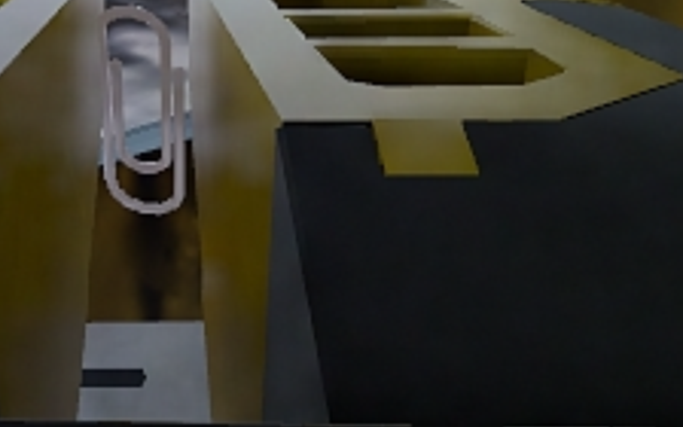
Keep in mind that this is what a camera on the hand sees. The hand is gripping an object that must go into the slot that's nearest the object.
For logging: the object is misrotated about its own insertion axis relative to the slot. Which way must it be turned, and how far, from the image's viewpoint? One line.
counterclockwise 12.8 degrees

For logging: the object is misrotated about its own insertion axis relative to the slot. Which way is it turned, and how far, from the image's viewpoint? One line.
clockwise 12.8 degrees

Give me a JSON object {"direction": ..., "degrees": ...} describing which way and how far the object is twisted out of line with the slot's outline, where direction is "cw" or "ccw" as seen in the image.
{"direction": "cw", "degrees": 12.8}

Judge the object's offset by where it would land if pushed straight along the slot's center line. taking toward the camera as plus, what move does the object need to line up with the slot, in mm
+7.3 mm

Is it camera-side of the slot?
No.

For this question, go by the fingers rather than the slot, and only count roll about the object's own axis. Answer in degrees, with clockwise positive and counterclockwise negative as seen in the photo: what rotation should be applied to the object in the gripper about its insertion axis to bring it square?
-14.5°

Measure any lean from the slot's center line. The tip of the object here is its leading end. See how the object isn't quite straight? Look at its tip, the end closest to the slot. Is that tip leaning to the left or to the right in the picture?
Left

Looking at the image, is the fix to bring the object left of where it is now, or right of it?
The fix is to bring it left.

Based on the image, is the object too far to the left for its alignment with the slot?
No

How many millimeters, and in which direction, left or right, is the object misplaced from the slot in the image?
7.6 mm, right

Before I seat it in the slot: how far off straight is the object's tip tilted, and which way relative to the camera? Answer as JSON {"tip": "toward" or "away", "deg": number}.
{"tip": "away", "deg": 2.5}
